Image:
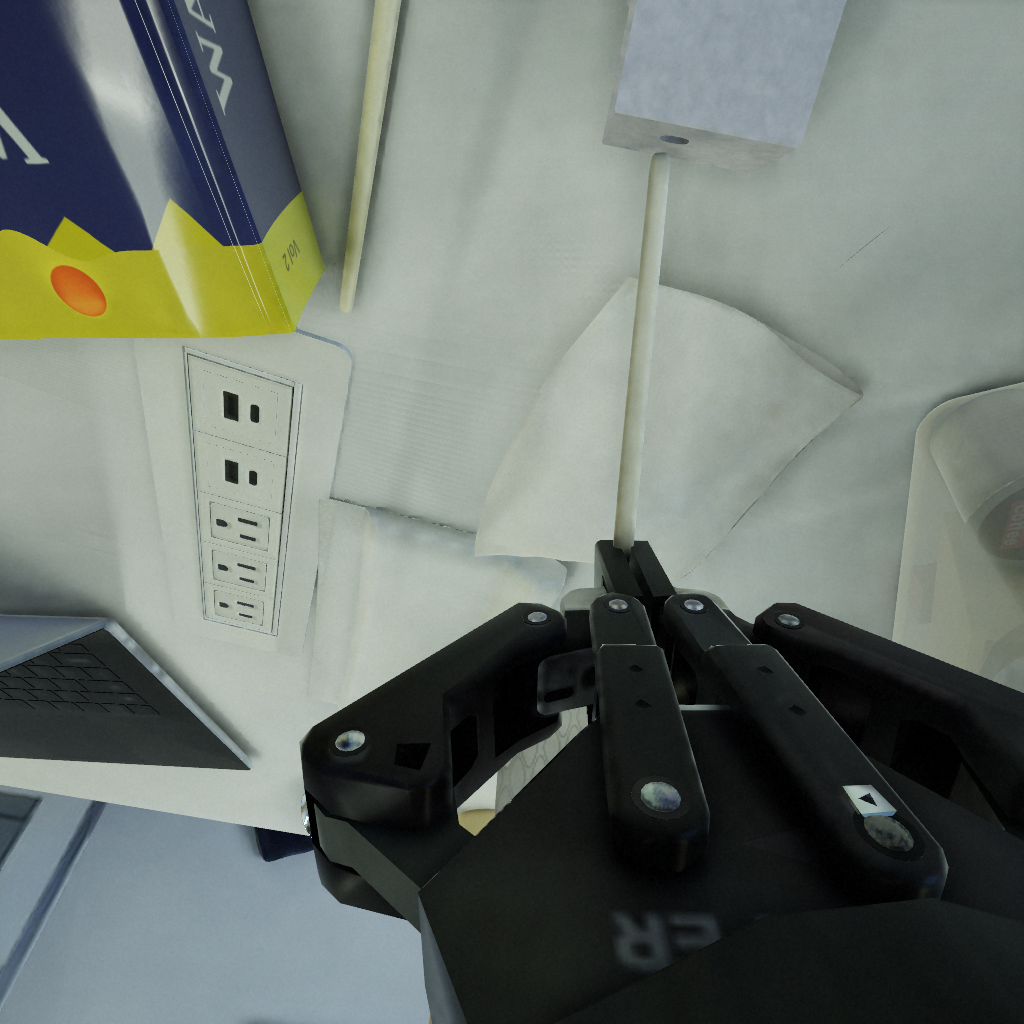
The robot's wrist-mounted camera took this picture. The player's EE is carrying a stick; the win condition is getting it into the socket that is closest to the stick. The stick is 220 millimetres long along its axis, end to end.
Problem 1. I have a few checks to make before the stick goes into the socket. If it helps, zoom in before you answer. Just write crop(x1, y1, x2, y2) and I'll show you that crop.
crop(590, 110, 750, 270)
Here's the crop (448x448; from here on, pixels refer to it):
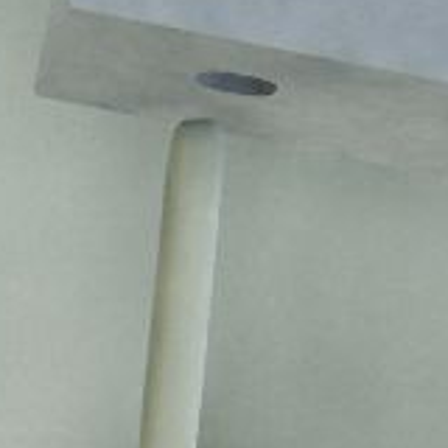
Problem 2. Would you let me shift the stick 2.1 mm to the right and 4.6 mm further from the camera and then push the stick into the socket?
Not yet. That move goes the wrong way. Tilt the stick's tail end 9 deg to the left and 6 deg nearer to the camera, pivoting on its leading end. Shift the stick 2.1 mm to the right and 4.6 mm nearer to the camera. Then push it straight in.
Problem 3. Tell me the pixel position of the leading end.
(198, 120)
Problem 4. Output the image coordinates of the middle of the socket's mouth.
(236, 83)
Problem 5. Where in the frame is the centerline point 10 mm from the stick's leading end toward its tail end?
(184, 269)
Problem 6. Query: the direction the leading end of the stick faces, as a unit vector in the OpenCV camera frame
[0.00, -0.90, -0.43]
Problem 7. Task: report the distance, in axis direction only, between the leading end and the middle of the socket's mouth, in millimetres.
1.7 mm
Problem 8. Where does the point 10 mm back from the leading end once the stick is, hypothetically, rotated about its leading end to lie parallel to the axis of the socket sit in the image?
(163, 266)
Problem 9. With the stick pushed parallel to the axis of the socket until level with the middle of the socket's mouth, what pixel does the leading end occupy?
(204, 95)
